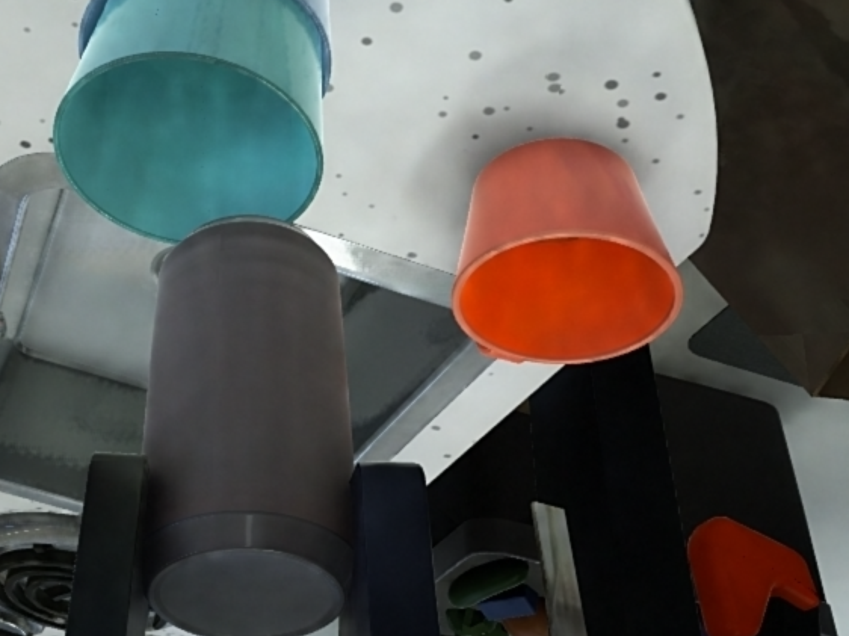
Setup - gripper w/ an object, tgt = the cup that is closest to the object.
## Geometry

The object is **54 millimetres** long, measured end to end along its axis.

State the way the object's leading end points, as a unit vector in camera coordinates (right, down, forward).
[0.04, -0.69, 0.73]
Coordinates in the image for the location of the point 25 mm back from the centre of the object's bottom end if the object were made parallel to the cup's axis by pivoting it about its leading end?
[227, 408]
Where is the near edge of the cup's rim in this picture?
[200, 60]
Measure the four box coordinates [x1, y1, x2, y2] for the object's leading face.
[168, 211, 328, 321]
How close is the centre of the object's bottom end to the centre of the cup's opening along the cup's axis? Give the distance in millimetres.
26 mm
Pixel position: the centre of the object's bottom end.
[248, 269]
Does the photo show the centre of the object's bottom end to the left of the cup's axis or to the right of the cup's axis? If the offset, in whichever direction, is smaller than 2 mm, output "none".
right
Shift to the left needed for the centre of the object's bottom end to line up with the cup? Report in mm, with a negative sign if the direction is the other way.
13
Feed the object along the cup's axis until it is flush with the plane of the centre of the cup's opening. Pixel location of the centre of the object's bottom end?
[265, 153]
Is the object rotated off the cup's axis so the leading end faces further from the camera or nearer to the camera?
further
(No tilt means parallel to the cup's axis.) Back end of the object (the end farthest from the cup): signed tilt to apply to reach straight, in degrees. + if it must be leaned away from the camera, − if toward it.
6°
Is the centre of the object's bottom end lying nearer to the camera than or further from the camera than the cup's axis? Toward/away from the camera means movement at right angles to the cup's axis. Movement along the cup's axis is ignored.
nearer
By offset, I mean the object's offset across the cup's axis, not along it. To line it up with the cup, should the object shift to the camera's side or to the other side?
the other side
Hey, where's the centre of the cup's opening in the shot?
[186, 158]
